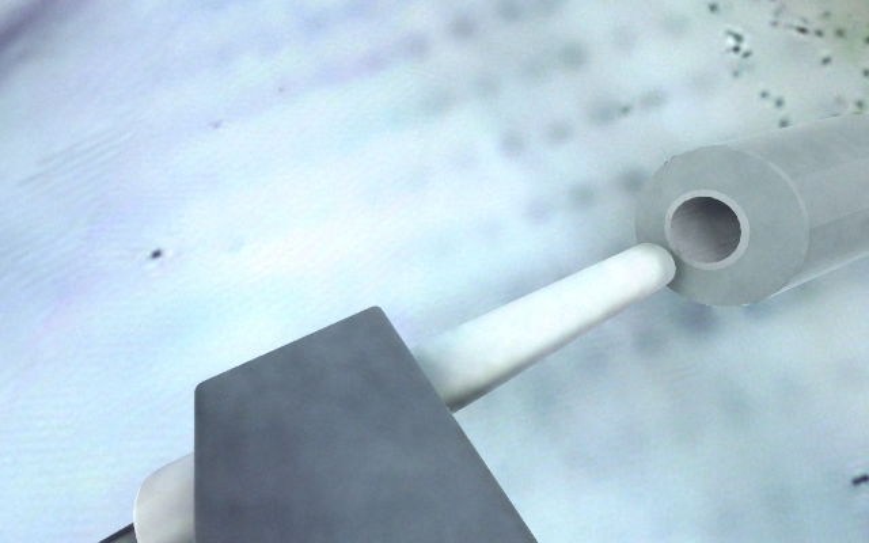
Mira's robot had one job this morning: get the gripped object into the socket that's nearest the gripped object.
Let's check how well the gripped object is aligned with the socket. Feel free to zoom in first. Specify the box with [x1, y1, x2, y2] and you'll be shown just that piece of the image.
[500, 180, 840, 520]
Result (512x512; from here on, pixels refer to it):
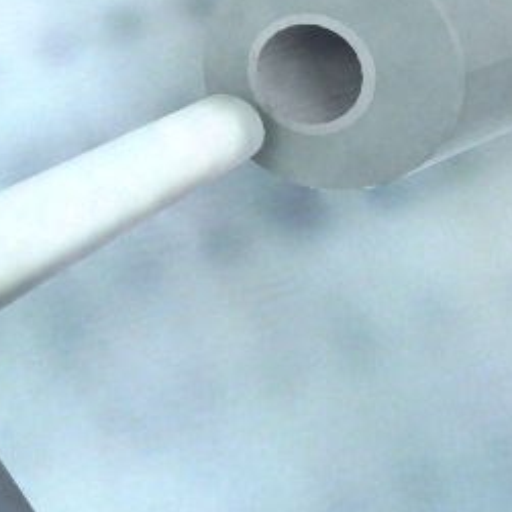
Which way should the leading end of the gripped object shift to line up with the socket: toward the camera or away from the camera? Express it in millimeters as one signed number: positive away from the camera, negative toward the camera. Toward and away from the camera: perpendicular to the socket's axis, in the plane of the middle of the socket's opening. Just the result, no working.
-9.2
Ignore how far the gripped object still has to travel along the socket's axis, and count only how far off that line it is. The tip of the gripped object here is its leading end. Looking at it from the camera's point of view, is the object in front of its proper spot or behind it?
behind
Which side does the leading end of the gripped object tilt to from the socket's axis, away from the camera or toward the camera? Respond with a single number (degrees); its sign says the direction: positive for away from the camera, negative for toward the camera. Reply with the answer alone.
1.1
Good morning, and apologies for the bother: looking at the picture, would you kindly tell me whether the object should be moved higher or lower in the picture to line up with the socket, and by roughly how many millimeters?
Higher, by 3.2 mm
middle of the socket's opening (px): (304, 75)
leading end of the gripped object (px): (234, 123)
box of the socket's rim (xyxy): [255, 23, 363, 124]
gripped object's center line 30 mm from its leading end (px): (75, 209)
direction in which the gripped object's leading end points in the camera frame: [0.87, -0.37, 0.33]
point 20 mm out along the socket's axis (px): (188, 112)
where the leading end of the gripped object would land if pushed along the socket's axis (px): (255, 116)
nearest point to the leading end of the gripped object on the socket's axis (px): (282, 82)
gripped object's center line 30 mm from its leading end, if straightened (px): (60, 183)
